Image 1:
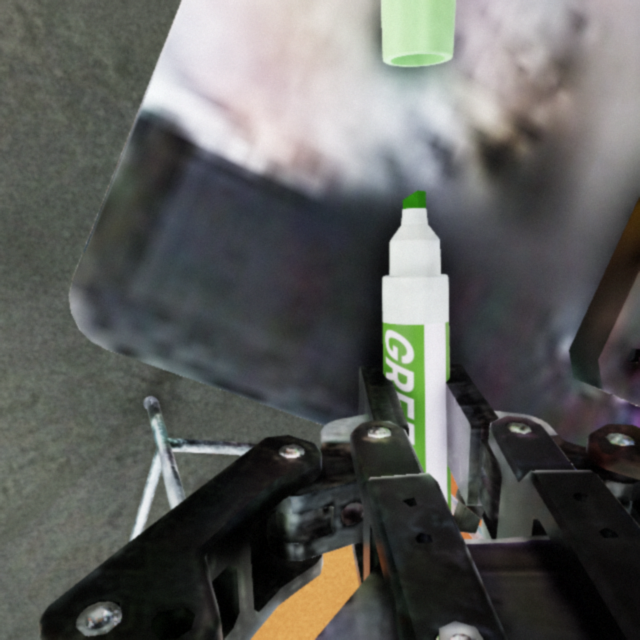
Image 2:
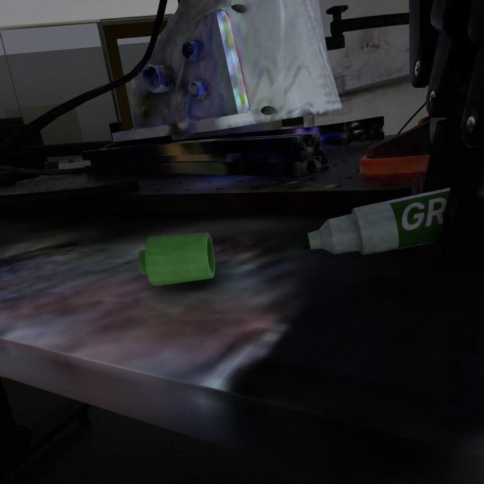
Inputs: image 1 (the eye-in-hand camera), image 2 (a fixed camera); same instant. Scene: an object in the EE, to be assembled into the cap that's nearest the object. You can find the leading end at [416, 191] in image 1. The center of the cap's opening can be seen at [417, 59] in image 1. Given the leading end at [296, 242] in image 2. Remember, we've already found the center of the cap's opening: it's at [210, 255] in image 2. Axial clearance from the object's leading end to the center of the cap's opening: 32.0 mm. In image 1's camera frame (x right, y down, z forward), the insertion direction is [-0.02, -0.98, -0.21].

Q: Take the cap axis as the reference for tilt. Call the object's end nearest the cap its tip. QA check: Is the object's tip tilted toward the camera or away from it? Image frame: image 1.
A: The tip is tilted 6° away from the camera.
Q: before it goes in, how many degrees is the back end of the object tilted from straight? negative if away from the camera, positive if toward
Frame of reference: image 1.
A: +6°
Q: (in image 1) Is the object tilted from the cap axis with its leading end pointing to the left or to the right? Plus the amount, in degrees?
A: left, 1 degree
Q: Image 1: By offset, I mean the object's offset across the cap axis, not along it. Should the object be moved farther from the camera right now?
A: Yes
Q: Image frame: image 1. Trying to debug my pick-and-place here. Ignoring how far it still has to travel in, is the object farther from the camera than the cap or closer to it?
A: Closer
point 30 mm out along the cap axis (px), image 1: [416, 183]
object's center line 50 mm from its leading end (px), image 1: [418, 383]
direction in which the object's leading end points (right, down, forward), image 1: [-0.03, -0.99, -0.10]
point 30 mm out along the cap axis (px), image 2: [291, 246]
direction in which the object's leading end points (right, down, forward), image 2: [-0.97, 0.20, 0.15]
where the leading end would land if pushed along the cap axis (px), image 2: [209, 251]
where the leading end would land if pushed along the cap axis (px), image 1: [417, 58]
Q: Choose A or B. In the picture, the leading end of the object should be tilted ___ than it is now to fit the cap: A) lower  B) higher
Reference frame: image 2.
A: B
